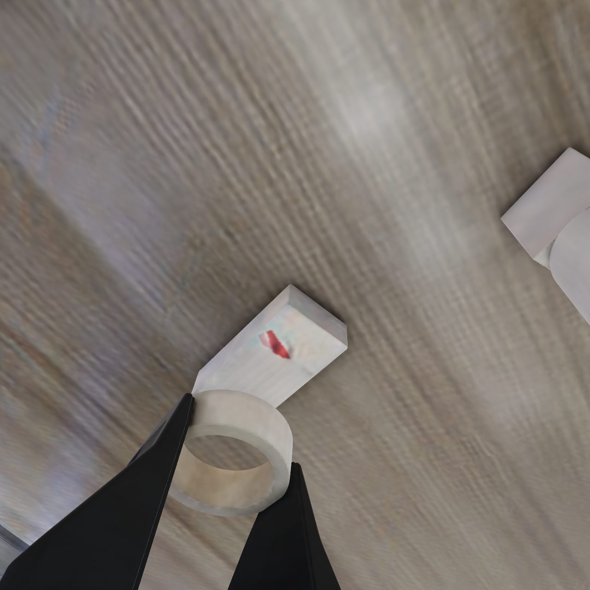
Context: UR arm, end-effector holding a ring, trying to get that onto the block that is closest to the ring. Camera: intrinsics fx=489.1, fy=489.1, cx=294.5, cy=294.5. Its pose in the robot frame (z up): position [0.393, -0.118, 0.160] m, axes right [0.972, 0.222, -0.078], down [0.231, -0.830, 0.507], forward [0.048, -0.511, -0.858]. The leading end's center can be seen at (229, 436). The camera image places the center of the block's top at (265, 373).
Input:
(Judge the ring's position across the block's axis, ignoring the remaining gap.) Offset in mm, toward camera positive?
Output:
-3.4 mm

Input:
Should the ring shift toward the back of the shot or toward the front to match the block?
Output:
Toward the front

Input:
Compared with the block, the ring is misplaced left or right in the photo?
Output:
Left

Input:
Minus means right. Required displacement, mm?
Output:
-7.3 mm

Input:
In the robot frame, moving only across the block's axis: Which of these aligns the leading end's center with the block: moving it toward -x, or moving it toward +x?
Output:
+x

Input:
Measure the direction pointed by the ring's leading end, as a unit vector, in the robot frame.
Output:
[-0.02, -0.01, -1.00]

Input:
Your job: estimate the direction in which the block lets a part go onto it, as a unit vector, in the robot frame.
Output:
[0.00, 0.00, -1.00]

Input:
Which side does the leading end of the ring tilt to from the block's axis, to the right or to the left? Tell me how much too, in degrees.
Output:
1° left
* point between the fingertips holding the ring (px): (237, 443)
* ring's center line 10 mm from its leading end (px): (224, 460)
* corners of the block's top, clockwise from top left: (189, 395), (287, 301), (349, 349), (246, 433)
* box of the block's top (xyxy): [189, 301, 349, 433]
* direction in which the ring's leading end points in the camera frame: [0.06, -0.51, 0.86]
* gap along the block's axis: 30.7 mm
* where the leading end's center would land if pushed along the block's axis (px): (245, 376)
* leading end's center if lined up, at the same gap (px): (253, 434)
